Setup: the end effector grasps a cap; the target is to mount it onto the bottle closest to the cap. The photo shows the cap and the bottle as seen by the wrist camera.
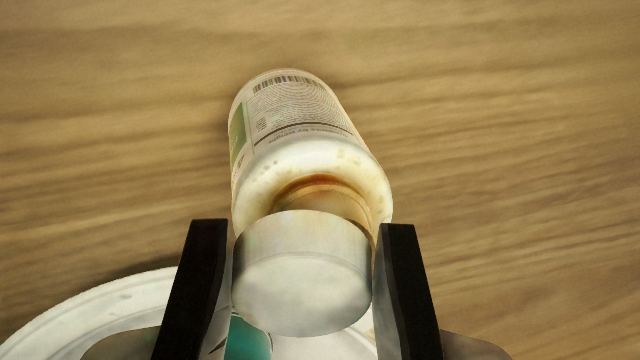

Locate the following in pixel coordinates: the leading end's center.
[302, 254]
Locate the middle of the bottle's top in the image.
[328, 258]
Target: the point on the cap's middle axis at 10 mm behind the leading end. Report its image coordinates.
[302, 295]
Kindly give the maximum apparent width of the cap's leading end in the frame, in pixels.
137 px
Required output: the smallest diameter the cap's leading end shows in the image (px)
89 px
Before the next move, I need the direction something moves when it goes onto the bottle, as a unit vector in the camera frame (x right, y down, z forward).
[-0.16, -0.42, 0.89]
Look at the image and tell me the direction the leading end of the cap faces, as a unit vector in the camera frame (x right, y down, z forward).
[-0.02, -0.68, 0.74]
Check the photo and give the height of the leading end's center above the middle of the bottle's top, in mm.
10.1 mm
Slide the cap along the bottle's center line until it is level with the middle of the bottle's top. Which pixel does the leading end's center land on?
[296, 230]
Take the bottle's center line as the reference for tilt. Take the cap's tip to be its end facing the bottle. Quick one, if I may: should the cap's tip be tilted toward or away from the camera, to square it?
Away
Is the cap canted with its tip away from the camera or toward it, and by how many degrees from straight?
Tip toward the camera, 15.4°
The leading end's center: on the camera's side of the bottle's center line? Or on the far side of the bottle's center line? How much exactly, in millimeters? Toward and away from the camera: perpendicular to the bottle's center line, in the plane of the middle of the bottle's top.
camera's side, 9.6 mm
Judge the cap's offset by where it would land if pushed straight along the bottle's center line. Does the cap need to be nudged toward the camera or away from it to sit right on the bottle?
Away from it
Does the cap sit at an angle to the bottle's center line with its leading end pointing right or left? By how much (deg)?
right, 11.3°
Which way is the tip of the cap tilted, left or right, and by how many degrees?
Right, 11.3 degrees
